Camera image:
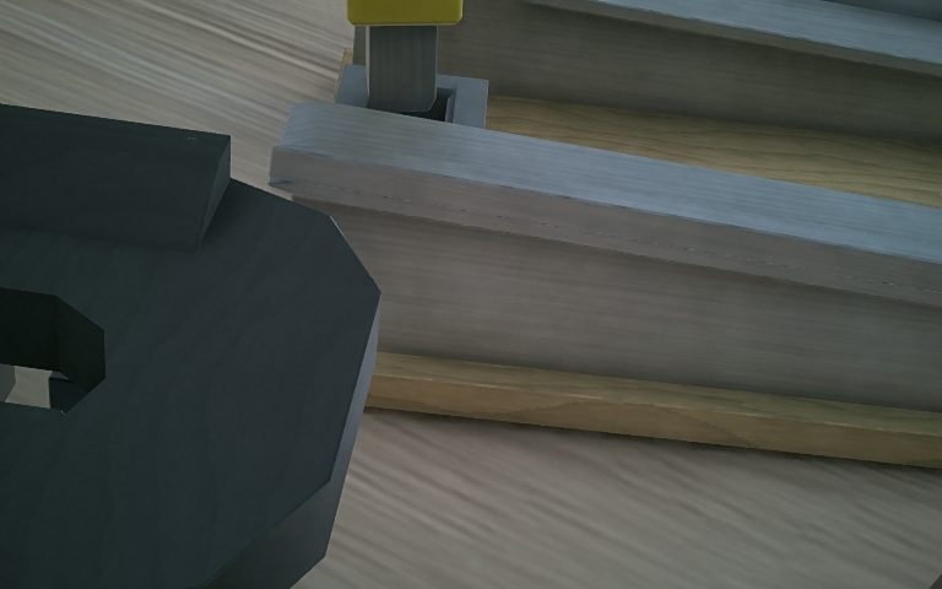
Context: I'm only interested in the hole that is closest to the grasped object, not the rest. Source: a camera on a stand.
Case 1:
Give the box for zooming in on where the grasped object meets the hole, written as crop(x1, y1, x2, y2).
crop(280, 0, 500, 220)
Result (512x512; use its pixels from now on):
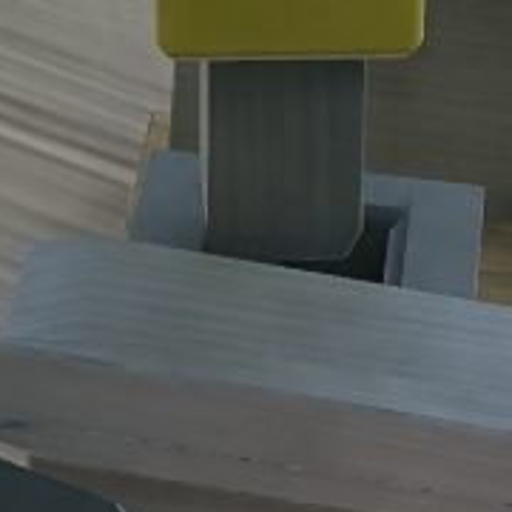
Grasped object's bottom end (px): (279, 235)
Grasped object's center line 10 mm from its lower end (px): (280, 118)
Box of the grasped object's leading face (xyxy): [207, 205, 353, 267]
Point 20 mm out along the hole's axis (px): (325, 8)
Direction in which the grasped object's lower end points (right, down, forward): [-0.03, 0.84, 0.54]
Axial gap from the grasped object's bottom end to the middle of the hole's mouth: 1.4 mm
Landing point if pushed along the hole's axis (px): (278, 251)
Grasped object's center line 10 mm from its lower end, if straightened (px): (289, 119)
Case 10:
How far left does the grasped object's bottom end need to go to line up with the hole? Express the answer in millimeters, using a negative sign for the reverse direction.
-2.0
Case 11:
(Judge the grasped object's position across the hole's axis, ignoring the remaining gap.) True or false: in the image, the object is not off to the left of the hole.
False
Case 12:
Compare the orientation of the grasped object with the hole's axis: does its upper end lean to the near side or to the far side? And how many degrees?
Far side, 1°
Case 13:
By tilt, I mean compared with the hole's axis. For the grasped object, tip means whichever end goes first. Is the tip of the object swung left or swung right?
It's swung right.
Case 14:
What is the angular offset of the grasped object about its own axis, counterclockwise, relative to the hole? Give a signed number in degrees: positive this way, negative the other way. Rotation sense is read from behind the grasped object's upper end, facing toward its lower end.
9
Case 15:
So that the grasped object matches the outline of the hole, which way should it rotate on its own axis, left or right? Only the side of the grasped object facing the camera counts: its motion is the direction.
Left
